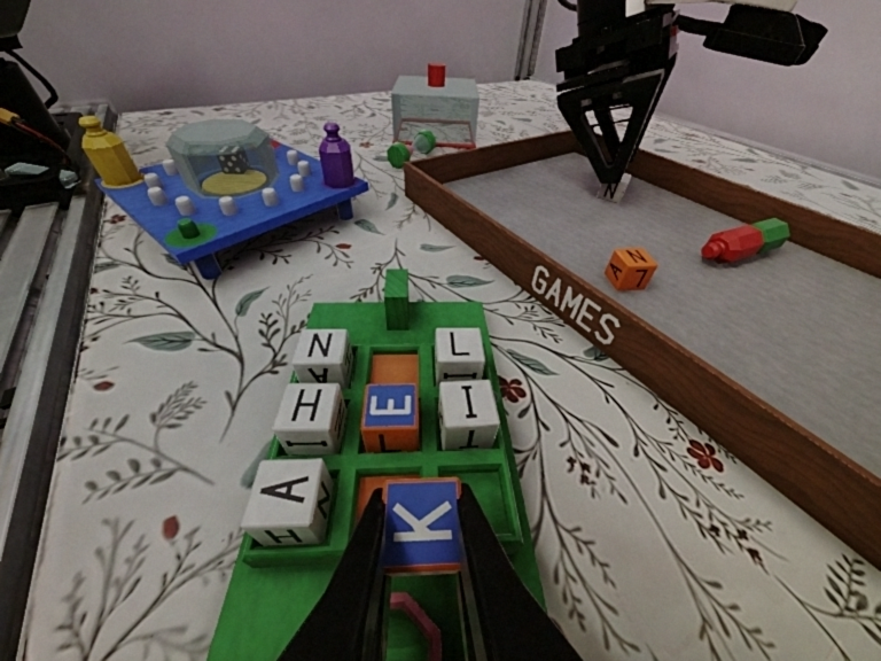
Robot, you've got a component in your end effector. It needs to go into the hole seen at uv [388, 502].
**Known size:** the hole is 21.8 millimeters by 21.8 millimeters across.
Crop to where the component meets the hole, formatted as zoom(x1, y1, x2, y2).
zoom(340, 391, 610, 661)
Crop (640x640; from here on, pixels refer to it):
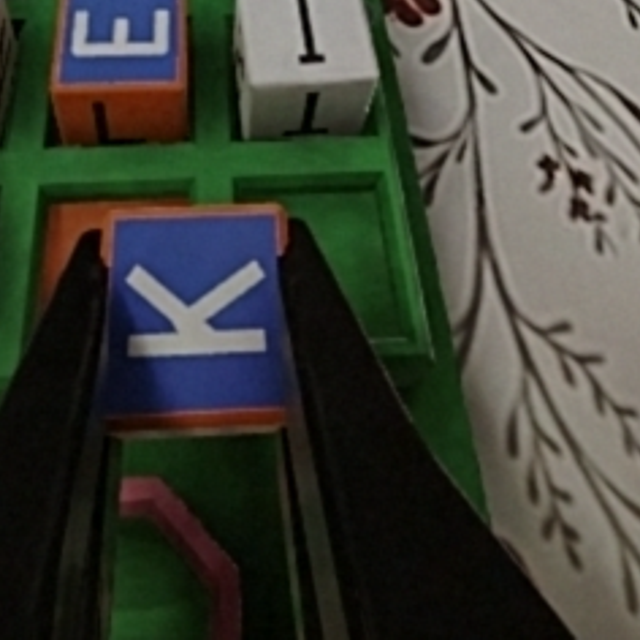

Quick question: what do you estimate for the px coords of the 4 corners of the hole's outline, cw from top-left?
[40, 185], [195, 179], [198, 352], [21, 361]

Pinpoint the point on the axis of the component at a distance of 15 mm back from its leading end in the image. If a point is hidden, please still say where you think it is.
[196, 315]

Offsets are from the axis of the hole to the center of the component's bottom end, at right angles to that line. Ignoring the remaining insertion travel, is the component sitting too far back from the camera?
No.

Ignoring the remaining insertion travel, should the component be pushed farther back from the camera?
Yes.

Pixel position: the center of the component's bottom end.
[196, 335]

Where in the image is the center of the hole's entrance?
[114, 263]

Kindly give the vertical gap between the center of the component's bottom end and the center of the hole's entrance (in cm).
1.37

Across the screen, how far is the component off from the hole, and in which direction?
9.4 mm to the right

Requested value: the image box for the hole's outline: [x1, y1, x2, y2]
[21, 179, 198, 361]

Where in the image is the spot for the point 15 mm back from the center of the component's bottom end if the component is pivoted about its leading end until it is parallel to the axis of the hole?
[196, 295]

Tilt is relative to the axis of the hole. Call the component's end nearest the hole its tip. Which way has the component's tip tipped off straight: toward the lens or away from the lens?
Away from the lens, by 7.3°.

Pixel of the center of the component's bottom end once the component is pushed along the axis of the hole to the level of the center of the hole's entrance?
[195, 365]

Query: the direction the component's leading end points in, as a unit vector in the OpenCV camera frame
[-0.04, 0.60, 0.80]
